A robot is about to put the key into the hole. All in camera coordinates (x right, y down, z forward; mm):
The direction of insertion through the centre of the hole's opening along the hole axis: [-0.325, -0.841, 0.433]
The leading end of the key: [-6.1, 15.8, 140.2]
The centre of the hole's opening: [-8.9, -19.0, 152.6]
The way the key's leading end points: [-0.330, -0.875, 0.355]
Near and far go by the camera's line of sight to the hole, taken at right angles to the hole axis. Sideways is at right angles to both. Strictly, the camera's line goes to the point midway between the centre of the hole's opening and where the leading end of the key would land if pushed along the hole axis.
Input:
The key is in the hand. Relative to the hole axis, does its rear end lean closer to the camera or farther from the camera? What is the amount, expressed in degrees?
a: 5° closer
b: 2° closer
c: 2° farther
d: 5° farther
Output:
d
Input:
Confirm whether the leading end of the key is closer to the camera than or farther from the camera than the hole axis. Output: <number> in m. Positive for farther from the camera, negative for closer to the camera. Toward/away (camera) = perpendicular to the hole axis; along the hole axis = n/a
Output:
0.0038
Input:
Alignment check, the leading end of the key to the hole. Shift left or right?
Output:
Right
